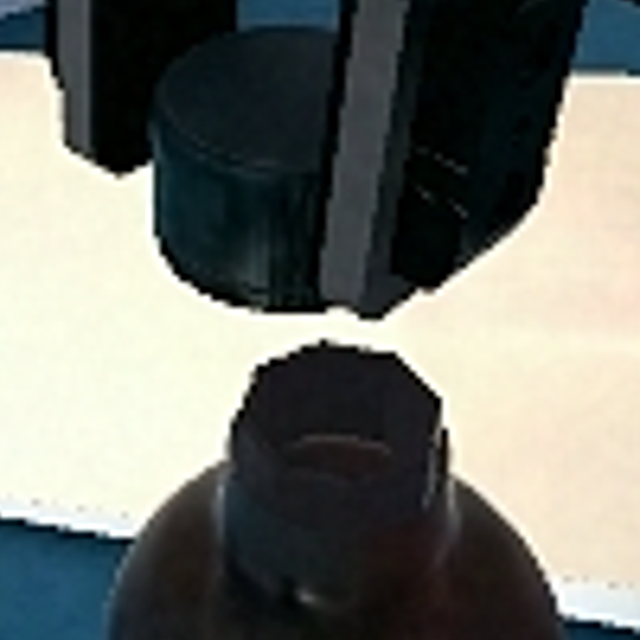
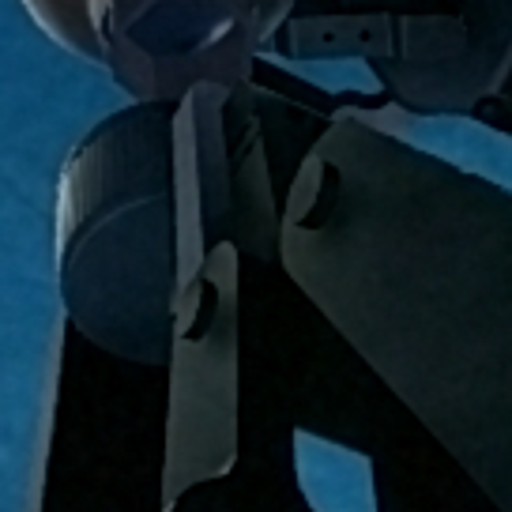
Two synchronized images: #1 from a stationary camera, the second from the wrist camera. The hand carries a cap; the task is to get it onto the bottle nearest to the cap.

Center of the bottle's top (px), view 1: (340, 410)
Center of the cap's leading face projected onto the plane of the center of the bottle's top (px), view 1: (283, 370)

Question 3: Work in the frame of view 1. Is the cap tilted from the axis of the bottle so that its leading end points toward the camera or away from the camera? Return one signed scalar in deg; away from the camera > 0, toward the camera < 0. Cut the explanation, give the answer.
-1
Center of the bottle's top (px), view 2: (183, 53)
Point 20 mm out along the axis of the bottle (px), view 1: (345, 285)
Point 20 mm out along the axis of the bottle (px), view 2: (197, 127)
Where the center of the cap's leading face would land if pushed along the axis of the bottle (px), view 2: (154, 96)

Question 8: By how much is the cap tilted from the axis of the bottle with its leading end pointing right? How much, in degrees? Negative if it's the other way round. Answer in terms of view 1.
-1
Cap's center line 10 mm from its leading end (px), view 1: (287, 157)
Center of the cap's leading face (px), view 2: (165, 187)

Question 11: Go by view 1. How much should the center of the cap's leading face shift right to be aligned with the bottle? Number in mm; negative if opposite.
7.0

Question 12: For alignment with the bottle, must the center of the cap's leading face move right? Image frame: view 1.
Yes

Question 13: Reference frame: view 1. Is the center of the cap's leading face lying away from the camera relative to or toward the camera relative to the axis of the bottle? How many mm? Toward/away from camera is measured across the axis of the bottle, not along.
6.3 mm away

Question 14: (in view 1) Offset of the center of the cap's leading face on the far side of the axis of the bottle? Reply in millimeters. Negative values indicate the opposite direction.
6.3
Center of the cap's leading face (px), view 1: (284, 228)
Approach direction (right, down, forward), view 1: [0.08, 0.78, 0.61]

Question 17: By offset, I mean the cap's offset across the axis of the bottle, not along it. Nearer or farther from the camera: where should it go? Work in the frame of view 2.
nearer

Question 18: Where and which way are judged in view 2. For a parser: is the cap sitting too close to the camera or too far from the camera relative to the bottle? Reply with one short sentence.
It is too far from the camera.
